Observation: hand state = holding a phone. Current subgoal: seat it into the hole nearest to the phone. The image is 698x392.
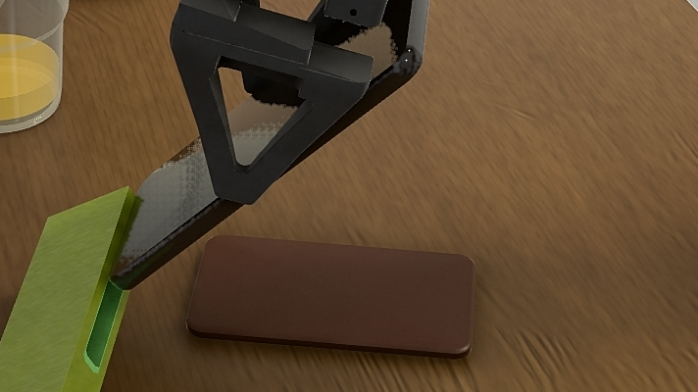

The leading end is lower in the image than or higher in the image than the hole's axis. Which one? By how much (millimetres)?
19.2 mm higher
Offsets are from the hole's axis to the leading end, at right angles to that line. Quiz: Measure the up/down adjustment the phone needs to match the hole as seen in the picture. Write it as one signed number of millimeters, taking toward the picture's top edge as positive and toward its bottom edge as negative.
-19.2 mm
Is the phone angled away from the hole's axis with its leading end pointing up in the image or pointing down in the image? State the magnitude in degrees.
14° down
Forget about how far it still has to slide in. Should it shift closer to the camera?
Yes
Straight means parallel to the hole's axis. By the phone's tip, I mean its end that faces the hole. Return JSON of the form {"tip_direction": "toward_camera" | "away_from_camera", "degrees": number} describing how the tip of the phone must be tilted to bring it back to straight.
{"tip_direction": "toward_camera", "degrees": 7}
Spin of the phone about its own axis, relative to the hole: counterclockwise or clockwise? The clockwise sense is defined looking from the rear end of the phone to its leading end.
clockwise
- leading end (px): (128, 239)
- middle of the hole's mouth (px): (111, 298)
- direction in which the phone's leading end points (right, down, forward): [-0.74, 0.52, 0.44]
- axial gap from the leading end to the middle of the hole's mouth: 1.7 mm
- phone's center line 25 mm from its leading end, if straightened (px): (182, 218)
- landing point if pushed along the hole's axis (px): (125, 240)
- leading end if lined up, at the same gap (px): (115, 296)
